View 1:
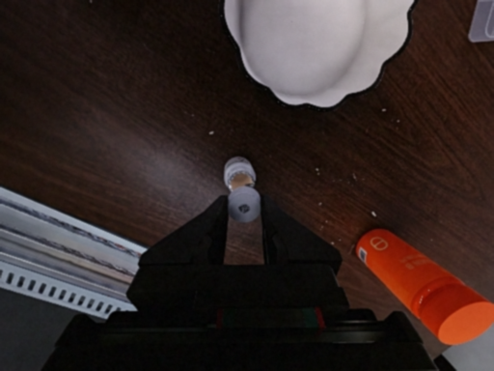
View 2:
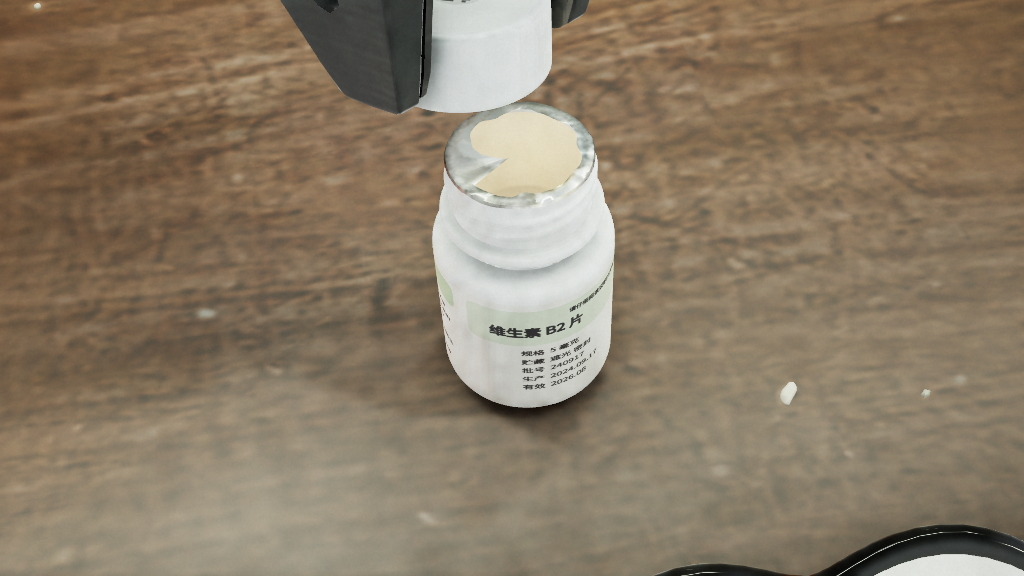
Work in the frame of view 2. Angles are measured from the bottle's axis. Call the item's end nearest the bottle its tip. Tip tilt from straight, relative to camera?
7° toward the camera.
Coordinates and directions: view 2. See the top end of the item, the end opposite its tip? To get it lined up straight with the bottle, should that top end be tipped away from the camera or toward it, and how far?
Toward the camera, 7 degrees.
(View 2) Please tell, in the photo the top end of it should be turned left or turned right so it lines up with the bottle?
left
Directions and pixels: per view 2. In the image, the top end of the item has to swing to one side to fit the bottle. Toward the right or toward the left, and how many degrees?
Toward the left, 2°
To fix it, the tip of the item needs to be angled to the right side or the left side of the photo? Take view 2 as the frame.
It needs to be angled to the right side.
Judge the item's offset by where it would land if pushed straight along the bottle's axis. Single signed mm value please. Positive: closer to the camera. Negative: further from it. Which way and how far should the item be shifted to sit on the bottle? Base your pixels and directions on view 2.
6.7
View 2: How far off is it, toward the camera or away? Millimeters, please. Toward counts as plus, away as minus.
-6.7 mm
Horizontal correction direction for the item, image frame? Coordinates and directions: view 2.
right
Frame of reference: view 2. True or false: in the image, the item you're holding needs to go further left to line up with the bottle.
False
